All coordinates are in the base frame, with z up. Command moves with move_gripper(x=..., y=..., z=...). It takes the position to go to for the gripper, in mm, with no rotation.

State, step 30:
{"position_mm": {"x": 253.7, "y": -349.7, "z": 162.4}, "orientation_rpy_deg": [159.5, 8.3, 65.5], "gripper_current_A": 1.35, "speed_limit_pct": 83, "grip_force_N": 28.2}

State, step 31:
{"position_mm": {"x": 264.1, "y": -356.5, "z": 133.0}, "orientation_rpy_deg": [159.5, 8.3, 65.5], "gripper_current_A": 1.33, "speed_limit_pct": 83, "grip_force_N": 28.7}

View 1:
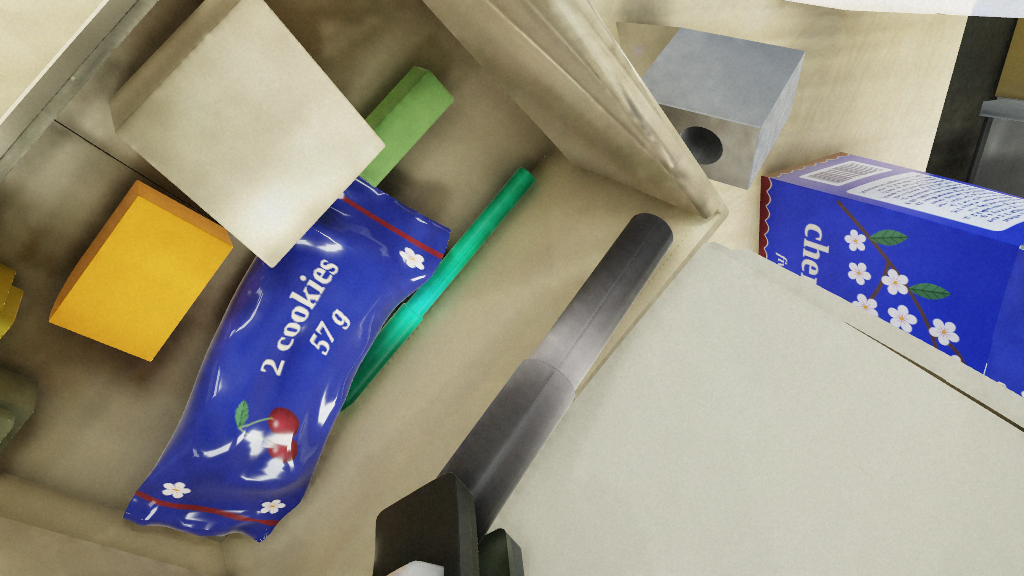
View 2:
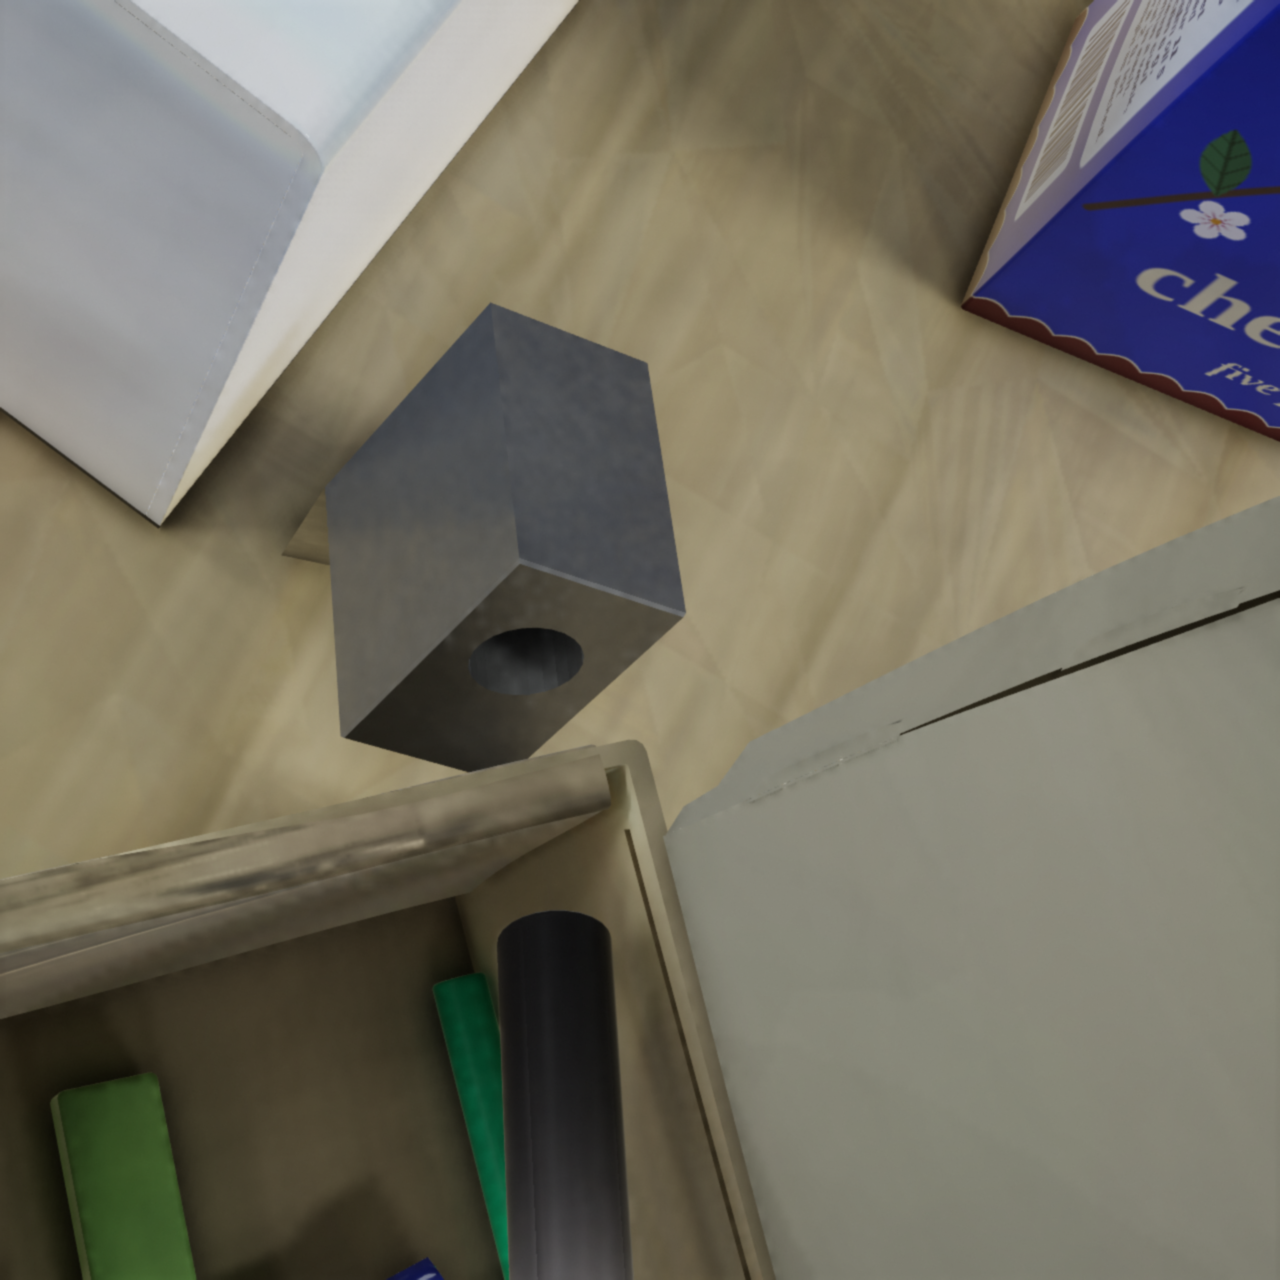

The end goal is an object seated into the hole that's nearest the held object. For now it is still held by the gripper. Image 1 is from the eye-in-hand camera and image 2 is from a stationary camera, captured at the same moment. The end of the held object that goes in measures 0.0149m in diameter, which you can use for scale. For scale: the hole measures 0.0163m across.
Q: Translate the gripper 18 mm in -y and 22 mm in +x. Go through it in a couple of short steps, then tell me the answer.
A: Now at {"x": 264.1, "y": -356.5, "z": 133.0}
Move by {"x": 22.0, "y": -18.0, "z": 0.0}
x: 264.1 + 22.0 = 286.1
y: -356.5 - 18.0 = -374.5
z: 133.0 + 0.0 = 133.0
=> move_gripper(x=286.1, y=-374.5, z=133.0)
